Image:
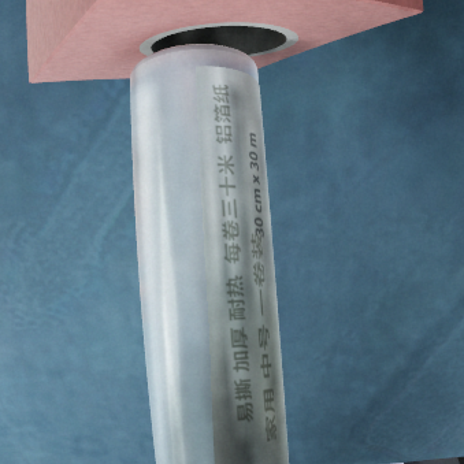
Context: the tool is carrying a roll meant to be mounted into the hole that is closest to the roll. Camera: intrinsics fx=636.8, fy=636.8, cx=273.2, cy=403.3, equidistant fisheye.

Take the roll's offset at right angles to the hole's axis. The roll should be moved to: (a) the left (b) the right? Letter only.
b
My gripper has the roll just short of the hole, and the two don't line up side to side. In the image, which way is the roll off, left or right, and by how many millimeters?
Left, 8.2 mm
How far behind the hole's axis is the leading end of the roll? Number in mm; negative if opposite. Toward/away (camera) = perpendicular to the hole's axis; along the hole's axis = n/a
-4.0
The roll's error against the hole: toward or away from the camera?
Toward
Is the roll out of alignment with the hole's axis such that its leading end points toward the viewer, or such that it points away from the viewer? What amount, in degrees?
Away, 13.1°
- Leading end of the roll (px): [193, 68]
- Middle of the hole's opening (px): [219, 43]
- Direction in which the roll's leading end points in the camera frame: [-0.08, -0.99, -0.10]
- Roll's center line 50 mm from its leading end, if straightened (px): [204, 228]
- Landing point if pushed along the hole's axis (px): [191, 42]
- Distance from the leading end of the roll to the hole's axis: 9.2 mm
